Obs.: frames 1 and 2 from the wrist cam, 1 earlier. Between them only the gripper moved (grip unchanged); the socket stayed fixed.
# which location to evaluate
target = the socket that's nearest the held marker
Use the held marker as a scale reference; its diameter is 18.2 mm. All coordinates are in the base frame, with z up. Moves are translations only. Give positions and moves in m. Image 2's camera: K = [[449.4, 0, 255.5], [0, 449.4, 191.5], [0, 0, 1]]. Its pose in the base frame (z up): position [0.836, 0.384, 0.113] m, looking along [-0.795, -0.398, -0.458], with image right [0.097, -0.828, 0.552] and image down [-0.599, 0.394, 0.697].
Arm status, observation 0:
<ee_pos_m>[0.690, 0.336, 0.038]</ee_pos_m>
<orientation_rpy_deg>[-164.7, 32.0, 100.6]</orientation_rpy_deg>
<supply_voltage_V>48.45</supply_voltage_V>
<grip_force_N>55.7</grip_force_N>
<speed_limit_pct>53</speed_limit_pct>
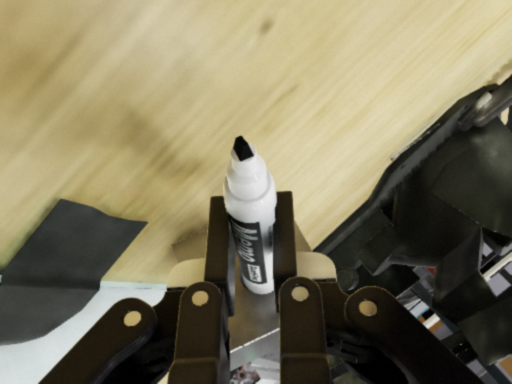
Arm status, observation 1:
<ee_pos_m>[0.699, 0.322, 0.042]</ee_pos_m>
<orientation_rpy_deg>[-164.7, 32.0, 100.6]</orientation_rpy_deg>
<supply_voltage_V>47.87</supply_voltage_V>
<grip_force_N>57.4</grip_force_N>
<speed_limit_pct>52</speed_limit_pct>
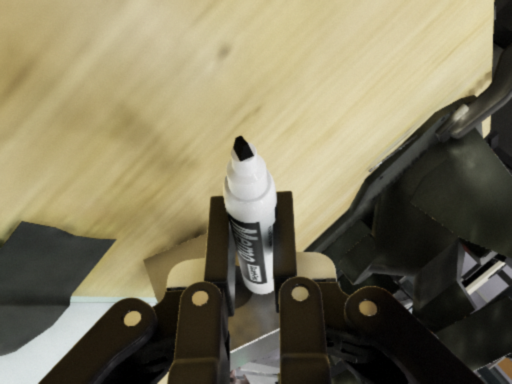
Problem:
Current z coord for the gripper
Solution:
0.042

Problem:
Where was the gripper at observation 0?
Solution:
[0.690, 0.336, 0.038]
